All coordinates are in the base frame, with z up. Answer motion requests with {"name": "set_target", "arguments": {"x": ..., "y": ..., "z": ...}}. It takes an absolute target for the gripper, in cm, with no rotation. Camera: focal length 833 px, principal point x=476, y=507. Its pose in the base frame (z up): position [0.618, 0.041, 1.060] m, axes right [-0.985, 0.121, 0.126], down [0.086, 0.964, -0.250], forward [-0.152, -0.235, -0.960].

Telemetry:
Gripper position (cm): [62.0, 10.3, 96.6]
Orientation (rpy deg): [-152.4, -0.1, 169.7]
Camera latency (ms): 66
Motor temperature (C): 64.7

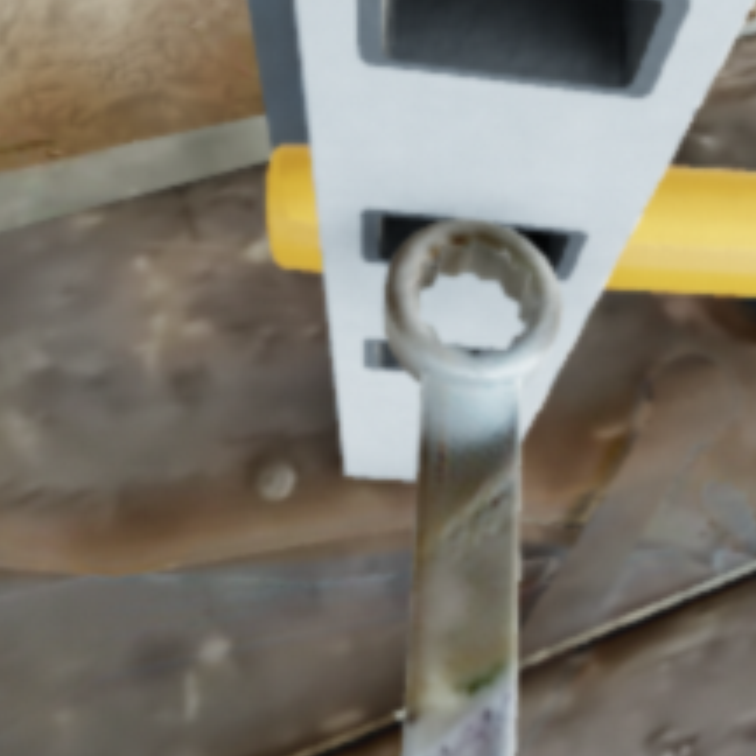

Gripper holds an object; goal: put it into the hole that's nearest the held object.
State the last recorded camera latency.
66 ms
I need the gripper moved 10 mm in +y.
{"name": "set_target", "arguments": {"x": 62.0, "y": 11.3, "z": 96.6}}
